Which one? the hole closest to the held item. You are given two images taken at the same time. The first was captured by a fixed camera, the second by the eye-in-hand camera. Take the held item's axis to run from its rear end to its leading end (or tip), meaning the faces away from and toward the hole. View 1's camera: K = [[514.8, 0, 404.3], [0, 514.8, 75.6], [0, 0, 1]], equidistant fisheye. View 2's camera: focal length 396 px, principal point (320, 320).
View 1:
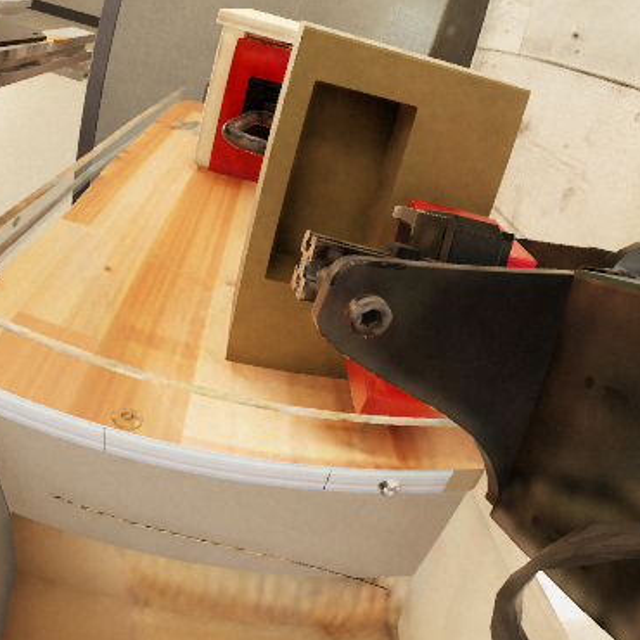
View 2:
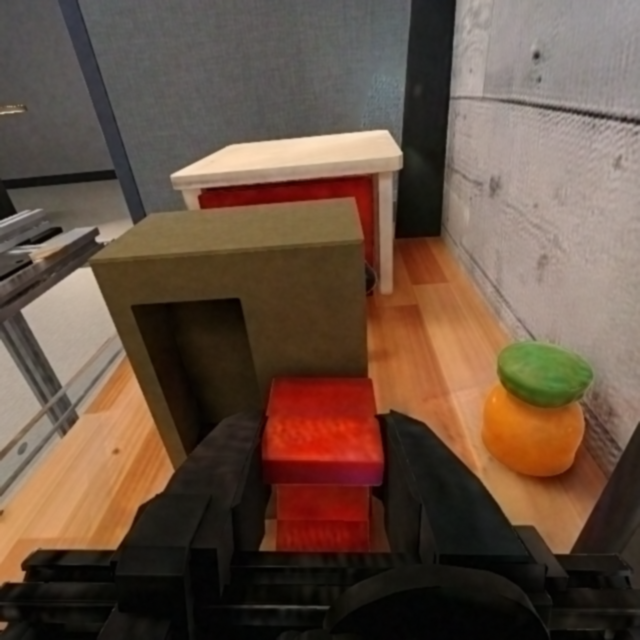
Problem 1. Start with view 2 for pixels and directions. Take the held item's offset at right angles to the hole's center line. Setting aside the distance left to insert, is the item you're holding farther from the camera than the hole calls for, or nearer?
Farther

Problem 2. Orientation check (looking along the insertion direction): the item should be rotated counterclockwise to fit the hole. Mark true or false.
True

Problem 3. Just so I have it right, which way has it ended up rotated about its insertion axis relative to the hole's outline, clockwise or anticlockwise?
Clockwise

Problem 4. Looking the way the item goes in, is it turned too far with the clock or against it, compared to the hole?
With it

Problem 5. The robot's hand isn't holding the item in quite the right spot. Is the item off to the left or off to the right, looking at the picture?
It's off to the right.

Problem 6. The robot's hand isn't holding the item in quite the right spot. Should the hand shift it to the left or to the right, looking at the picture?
It should shift it to the left.
